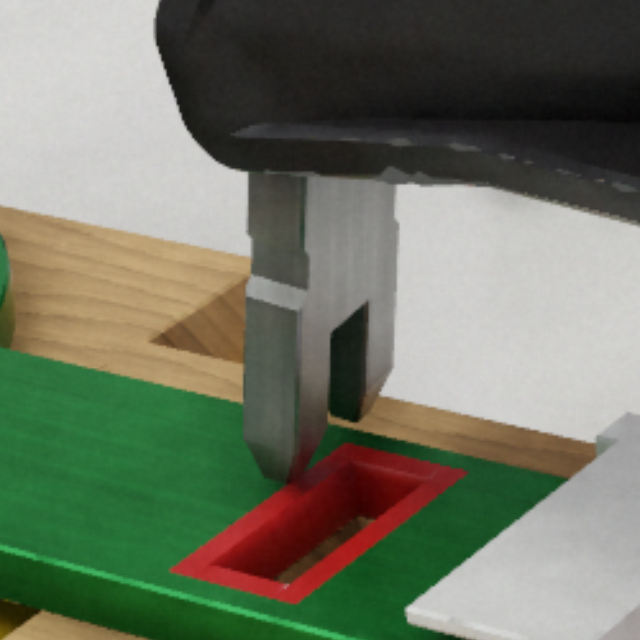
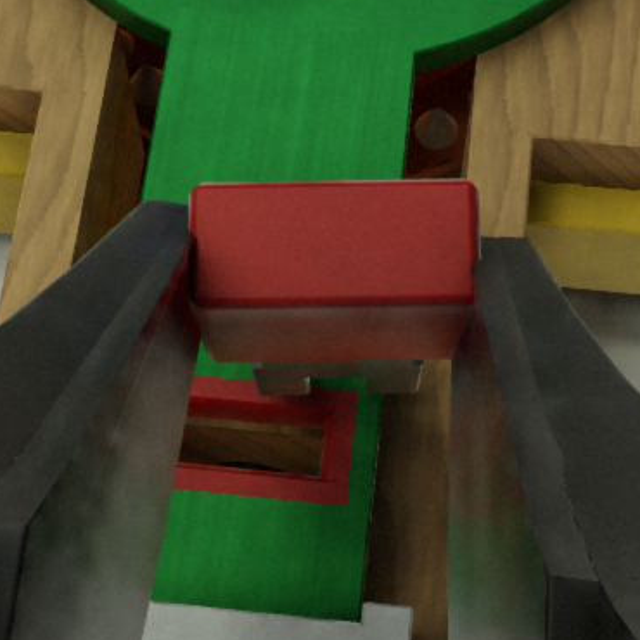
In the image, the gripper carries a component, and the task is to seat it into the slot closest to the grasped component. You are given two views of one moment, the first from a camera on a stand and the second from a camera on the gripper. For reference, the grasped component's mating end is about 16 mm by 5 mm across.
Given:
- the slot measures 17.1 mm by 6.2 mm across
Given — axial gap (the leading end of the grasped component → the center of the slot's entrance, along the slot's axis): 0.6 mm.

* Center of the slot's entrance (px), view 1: x=321, y=520
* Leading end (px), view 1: x=317, y=444
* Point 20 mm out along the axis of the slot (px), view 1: x=293, y=284
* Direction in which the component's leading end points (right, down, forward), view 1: [-0.05, 0.88, 0.48]
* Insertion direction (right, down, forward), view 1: [0.09, 0.91, 0.41]
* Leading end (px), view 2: x=337, y=377
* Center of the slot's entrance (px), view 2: x=238, y=436
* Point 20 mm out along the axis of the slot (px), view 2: x=227, y=366
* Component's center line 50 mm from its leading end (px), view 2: x=334, y=248
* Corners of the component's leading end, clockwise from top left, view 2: x=267, y=362, x=407, y=359, x=408, y=392, x=267, y=394
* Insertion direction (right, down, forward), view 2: [0.00, 0.46, 0.89]
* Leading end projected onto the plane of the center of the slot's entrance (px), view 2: x=337, y=379
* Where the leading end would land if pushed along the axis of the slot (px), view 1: x=318, y=451

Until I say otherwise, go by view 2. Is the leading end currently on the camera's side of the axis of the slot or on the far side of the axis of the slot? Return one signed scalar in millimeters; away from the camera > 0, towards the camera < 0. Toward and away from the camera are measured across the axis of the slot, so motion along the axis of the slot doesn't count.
5.2

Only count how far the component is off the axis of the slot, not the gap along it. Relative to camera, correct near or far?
Near

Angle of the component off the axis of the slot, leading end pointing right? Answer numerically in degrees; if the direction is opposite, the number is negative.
1

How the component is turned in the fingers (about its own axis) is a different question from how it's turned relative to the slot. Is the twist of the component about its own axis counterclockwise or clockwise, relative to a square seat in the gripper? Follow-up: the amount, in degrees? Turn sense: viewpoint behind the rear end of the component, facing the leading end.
Counterclockwise, 7°

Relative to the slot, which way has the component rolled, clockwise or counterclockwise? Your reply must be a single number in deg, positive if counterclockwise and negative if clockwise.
7

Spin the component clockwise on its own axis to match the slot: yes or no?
Yes

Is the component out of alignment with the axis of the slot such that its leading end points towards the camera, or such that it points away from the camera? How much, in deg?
Away, 9°

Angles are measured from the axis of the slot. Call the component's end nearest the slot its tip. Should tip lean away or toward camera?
toward

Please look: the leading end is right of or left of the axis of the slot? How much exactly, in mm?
Right, 10.5 mm

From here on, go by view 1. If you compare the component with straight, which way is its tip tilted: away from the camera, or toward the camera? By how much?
Away from the camera, 5 degrees
